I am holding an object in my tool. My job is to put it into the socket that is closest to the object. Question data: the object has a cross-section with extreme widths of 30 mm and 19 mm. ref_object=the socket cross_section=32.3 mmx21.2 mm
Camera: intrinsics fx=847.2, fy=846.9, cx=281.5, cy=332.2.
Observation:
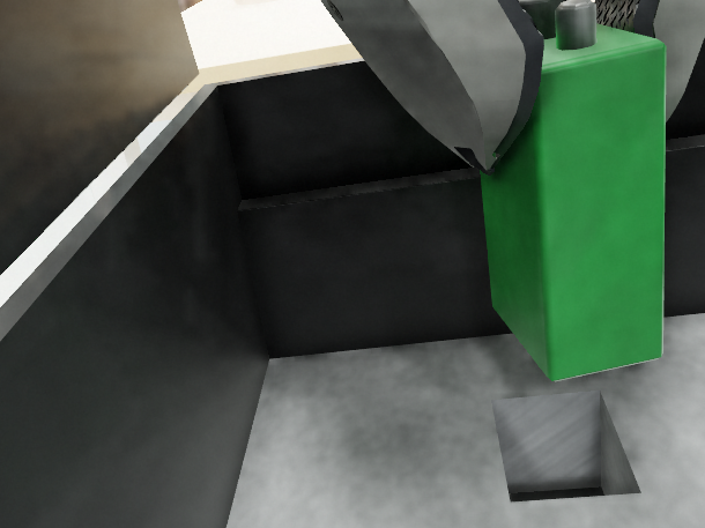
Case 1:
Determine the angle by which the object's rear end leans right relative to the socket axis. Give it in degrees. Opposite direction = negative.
-1
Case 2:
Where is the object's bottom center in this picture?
[570, 333]
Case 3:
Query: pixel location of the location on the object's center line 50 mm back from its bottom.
[557, 39]
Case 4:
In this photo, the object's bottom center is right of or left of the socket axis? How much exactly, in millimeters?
Right, 2.8 mm
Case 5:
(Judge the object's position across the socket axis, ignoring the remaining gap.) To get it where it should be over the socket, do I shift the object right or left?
left
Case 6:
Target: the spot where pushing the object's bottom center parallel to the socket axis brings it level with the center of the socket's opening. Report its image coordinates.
[574, 430]
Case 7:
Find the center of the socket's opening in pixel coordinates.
[558, 441]
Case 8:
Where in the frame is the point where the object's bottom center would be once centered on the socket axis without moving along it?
[554, 343]
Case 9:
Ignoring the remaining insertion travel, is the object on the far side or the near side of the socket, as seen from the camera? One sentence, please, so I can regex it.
It is on the far side.
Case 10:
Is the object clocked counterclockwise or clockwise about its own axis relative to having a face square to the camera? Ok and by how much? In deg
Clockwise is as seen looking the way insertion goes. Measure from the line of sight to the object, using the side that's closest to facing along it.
Counterclockwise, 21°
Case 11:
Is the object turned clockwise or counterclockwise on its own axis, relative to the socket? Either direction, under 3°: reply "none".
Counterclockwise
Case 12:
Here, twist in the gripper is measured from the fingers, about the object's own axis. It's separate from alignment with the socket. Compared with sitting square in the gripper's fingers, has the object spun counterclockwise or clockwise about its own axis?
Counterclockwise
